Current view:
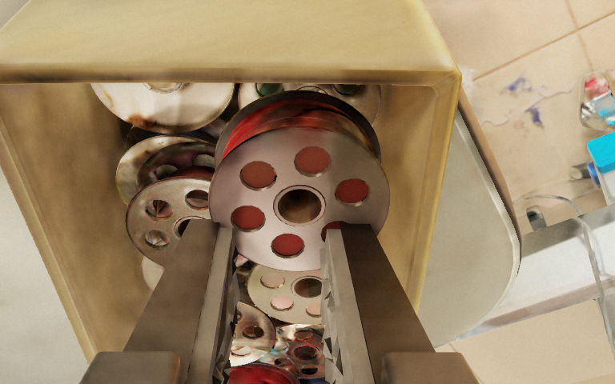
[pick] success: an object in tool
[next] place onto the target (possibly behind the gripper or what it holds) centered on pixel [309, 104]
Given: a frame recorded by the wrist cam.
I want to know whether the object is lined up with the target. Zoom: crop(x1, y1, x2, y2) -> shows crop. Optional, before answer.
crop(160, 0, 470, 310)
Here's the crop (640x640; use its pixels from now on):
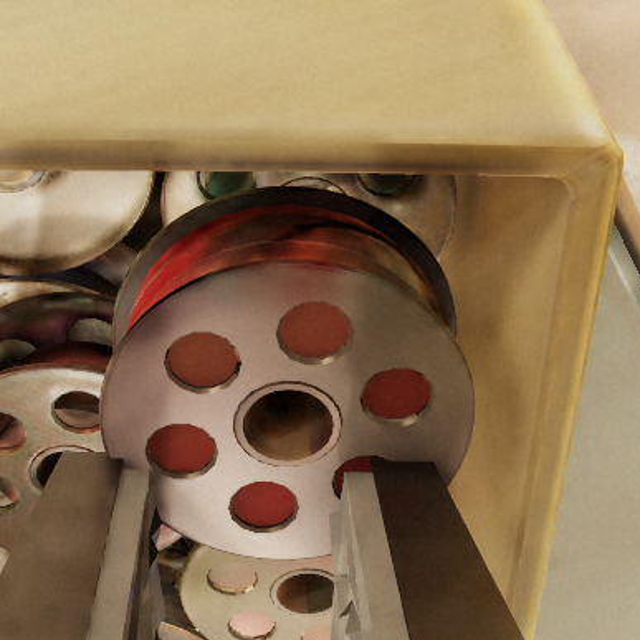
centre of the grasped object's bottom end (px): [285, 337]
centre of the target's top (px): [309, 215]
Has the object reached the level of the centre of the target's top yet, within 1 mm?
no
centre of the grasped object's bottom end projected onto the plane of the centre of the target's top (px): [286, 208]
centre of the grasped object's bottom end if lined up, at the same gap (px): [311, 344]
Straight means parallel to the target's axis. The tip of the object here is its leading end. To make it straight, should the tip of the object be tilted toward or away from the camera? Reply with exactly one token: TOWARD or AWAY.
TOWARD
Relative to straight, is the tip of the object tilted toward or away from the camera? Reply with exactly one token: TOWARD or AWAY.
AWAY
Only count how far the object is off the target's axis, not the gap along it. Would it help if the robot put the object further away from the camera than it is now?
Yes
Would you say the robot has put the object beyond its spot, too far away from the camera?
No
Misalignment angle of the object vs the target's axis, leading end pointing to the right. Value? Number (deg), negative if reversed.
-1
